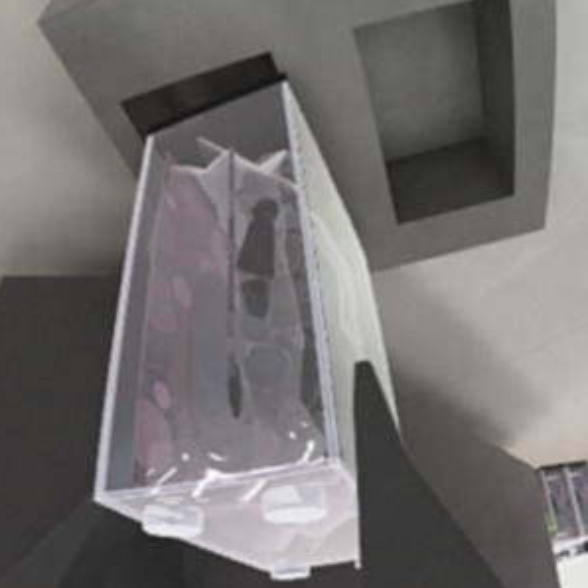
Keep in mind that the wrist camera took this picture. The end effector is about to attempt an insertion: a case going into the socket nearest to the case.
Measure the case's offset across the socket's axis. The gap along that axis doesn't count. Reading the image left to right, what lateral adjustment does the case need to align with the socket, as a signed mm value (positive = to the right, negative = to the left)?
-9 mm

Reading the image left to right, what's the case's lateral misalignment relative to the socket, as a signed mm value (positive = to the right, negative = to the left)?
+9 mm

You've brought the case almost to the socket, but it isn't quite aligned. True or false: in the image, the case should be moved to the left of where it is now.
True

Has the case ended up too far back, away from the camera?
Yes

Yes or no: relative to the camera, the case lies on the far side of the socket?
Yes

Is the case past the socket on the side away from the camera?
Yes

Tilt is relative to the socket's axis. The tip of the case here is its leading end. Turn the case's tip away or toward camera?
toward

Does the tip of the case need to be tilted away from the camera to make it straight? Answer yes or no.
no

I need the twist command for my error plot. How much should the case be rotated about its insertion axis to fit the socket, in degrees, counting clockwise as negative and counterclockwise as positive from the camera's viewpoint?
-5°

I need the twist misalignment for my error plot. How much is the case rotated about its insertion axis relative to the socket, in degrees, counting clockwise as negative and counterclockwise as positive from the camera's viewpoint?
5°

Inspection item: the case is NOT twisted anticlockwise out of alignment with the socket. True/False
False
